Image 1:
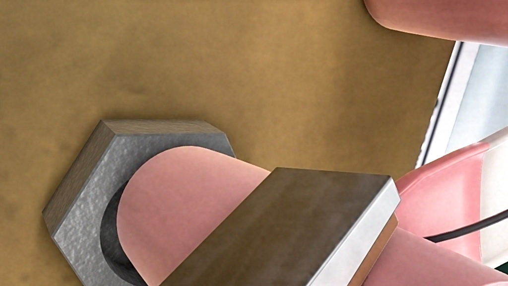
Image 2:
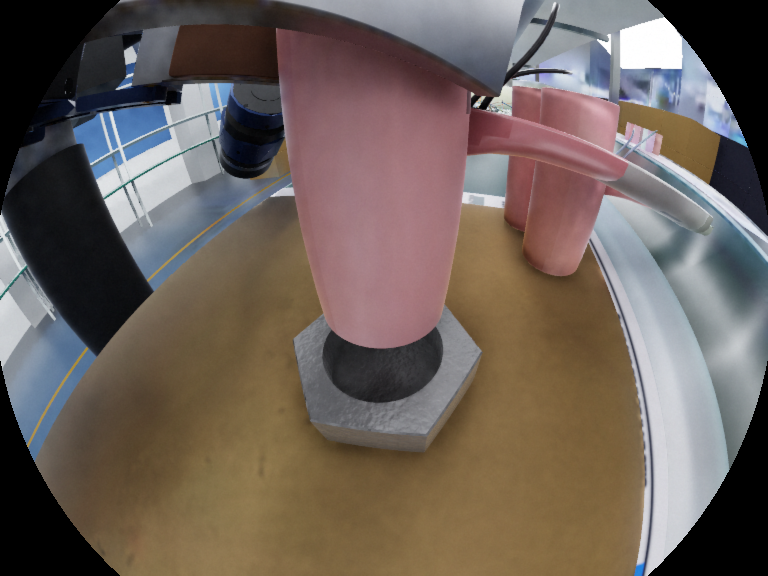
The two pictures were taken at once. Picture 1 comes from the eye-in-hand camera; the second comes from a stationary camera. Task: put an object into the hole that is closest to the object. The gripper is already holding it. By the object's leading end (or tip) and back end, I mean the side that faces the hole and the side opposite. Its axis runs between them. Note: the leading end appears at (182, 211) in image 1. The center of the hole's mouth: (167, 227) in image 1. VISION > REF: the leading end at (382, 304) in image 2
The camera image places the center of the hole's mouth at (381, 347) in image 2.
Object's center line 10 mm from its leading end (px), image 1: (198, 223)
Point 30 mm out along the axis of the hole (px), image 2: (369, 270)
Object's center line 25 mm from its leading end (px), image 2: (380, 228)
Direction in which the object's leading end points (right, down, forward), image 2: [0.02, 0.78, 0.62]
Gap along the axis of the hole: 10.4 mm
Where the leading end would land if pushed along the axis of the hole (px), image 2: (385, 326)
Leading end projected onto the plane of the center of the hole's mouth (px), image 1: (169, 198)
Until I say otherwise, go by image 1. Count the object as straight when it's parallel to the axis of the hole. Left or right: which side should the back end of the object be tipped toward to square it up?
Left
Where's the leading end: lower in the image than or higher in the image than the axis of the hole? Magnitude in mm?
8.4 mm higher
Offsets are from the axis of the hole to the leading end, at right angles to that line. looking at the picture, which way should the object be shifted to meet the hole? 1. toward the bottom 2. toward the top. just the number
1
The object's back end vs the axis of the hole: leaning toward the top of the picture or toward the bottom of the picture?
Up
